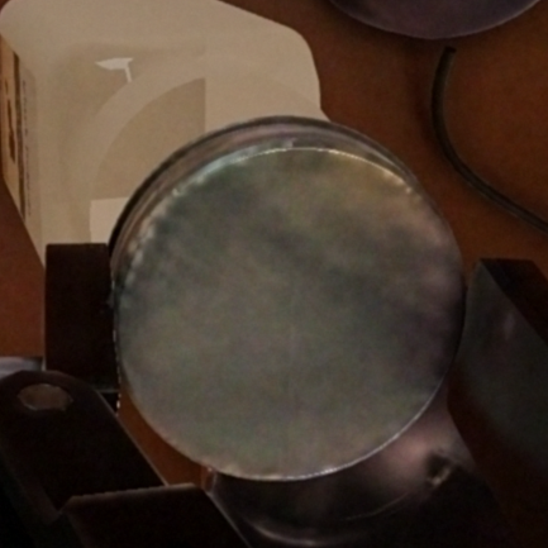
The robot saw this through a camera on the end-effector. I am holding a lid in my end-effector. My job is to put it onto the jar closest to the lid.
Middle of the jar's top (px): (223, 212)
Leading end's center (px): (271, 289)
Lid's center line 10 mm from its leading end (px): (287, 315)
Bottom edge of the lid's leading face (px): (262, 450)
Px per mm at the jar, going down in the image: 7.0
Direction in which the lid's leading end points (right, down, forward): [-0.01, -0.32, 0.95]
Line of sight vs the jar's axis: 21.6°
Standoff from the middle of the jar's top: 20.0 mm
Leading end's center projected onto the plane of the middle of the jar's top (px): (229, 244)
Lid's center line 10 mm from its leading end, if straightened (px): (296, 316)
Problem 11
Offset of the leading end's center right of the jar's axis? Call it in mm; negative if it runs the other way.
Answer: 1.2
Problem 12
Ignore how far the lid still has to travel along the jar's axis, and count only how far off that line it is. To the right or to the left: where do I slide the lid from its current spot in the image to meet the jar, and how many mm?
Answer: To the left, 1.2 mm
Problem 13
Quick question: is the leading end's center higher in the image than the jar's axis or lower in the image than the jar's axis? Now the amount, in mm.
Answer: Lower, 4.7 mm
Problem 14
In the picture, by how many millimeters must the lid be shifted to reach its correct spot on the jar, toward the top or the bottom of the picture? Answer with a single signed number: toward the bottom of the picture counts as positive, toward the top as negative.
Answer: -4.7 mm
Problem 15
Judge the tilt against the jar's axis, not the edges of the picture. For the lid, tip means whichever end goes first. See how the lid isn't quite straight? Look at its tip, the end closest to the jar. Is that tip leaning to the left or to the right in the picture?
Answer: Right
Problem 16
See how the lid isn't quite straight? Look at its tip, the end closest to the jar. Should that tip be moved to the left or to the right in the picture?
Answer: Left
